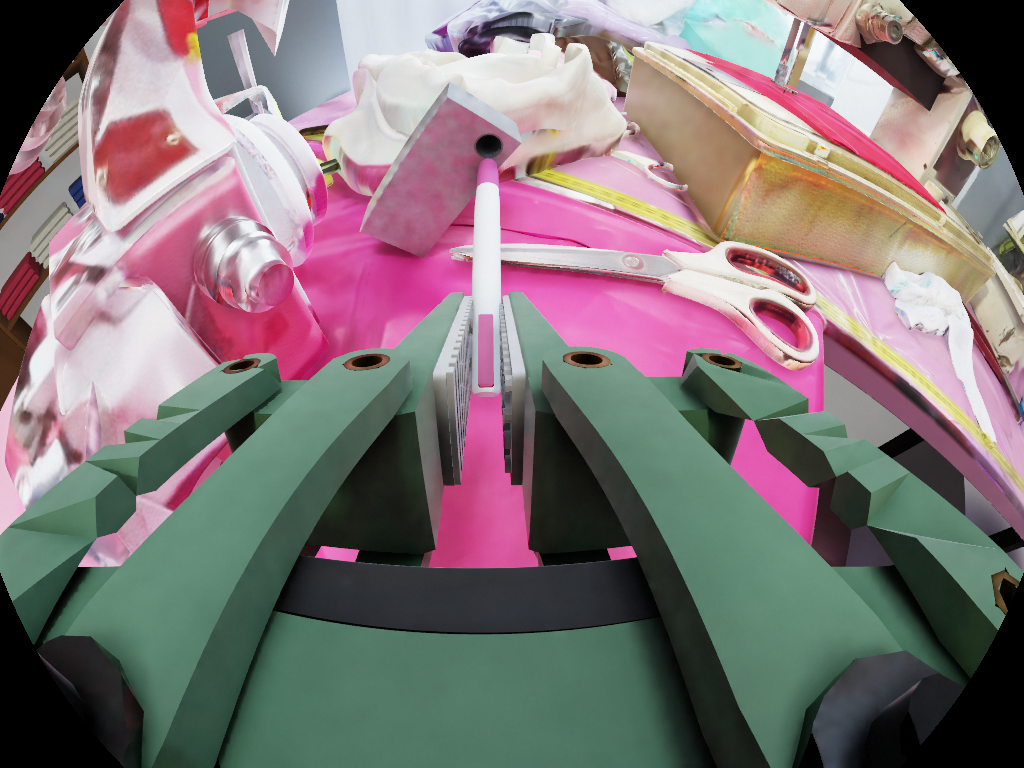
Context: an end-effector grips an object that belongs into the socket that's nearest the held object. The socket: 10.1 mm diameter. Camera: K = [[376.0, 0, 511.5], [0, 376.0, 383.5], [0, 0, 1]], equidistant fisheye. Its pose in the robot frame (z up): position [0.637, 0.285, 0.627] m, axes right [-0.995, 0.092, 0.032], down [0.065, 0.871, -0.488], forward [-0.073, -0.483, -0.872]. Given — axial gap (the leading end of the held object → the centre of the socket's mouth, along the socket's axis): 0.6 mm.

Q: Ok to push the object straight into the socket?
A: No. Swing the object's tail end 5° right and 14° towards the camera, pivoting on its leading end. Move the object 0.9 mm right and 7.1 mm towards the camera. Then push it straight in.
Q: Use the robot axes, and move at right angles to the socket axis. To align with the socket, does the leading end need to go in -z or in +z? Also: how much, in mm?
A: +z, 7.1 mm
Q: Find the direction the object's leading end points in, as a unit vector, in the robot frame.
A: [-0.06, -0.97, 0.24]
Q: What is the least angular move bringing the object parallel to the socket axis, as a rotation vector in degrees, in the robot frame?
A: [14, 0, 3]
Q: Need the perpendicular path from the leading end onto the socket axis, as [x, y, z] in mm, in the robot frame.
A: [-0.3, 0.0, 7.1]
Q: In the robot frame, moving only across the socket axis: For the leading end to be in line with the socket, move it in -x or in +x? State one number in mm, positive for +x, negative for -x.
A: -0.3
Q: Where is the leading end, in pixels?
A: [488, 161]
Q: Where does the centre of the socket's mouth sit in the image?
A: [488, 146]
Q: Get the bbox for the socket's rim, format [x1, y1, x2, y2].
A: [475, 134, 501, 156]
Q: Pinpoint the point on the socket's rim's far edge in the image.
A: [489, 156]
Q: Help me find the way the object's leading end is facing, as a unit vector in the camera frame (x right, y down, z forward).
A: [-0.02, -0.96, 0.26]
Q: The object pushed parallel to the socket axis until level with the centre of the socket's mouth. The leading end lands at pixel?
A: [488, 161]
